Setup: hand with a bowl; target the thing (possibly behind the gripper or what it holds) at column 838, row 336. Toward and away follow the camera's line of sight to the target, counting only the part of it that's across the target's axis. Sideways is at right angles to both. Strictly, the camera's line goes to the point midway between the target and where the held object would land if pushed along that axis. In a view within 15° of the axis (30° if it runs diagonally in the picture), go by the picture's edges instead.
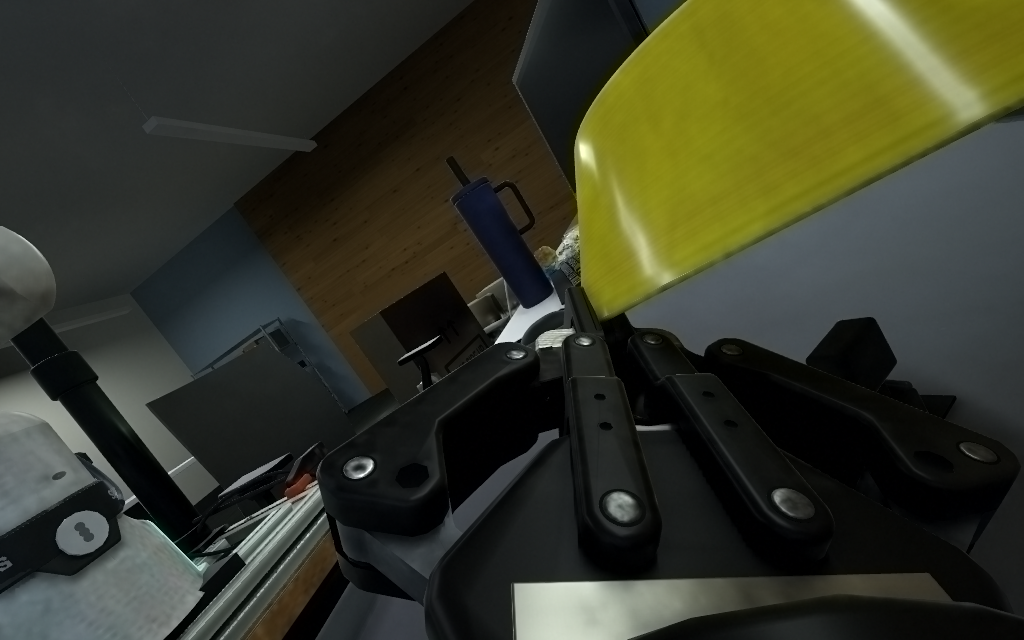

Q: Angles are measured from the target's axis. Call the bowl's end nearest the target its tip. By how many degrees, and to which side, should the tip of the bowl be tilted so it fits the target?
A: 2° to the left

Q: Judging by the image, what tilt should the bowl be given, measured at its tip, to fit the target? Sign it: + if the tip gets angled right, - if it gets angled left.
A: -2°

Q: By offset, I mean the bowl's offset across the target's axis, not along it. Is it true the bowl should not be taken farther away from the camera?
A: No

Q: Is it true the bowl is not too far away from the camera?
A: Yes

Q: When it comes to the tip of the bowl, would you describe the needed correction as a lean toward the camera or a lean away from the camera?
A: Away

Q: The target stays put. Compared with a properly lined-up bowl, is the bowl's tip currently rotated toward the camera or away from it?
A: The tip is rotated 15° toward the camera.

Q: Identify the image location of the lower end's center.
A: (816, 213)

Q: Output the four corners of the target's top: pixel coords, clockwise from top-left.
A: (836, 318), (874, 314), (840, 357), (802, 359)

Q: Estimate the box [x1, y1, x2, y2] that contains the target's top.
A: [802, 314, 874, 359]

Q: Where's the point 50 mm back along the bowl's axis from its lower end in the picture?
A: (743, 89)

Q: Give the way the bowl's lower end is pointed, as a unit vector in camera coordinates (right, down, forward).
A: [0.46, 0.89, -0.09]

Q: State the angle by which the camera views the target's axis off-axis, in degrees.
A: 64 deg

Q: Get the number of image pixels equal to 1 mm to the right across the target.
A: 3.0

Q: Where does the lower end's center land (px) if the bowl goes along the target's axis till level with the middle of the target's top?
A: (882, 338)

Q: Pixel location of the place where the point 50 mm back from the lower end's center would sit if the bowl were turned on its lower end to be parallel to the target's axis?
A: (747, 81)
